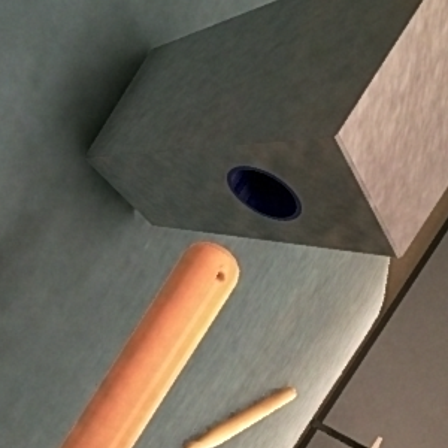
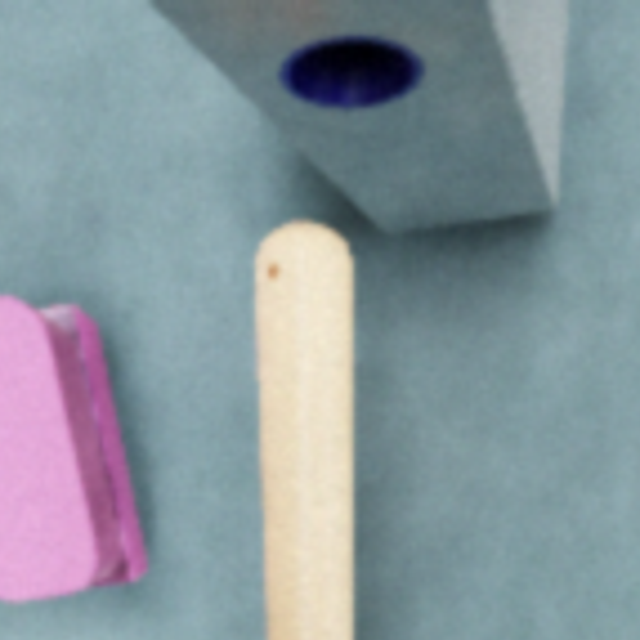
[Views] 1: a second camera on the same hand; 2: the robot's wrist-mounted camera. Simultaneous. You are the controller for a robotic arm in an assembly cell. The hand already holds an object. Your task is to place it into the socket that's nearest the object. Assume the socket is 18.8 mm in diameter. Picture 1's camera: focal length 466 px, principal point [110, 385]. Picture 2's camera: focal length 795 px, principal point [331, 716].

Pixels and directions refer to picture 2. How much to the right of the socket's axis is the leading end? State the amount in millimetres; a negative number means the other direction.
-7.7
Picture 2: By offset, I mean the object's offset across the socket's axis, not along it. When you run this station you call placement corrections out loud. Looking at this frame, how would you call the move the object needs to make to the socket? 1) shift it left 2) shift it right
2
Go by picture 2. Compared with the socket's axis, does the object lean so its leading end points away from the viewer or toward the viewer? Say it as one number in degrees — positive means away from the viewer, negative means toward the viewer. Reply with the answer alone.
+0.2
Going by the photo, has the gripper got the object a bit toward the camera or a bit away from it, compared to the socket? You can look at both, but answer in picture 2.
A bit toward the camera, 2.6 mm.
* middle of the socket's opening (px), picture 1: [263, 194]
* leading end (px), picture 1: [220, 250]
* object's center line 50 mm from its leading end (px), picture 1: [111, 422]
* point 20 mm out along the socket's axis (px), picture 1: [221, 260]
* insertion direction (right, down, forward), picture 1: [0.54, -0.84, -0.03]
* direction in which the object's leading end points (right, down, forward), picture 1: [0.53, -0.84, -0.02]
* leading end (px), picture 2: [303, 227]
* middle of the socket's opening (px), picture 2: [351, 75]
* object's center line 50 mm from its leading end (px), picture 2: [309, 559]
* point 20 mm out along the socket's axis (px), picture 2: [352, 227]
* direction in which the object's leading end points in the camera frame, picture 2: [-0.01, -0.96, -0.27]
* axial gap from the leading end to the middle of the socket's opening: 20.6 mm
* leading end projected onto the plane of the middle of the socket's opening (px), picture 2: [299, 67]
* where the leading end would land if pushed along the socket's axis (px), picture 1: [266, 178]
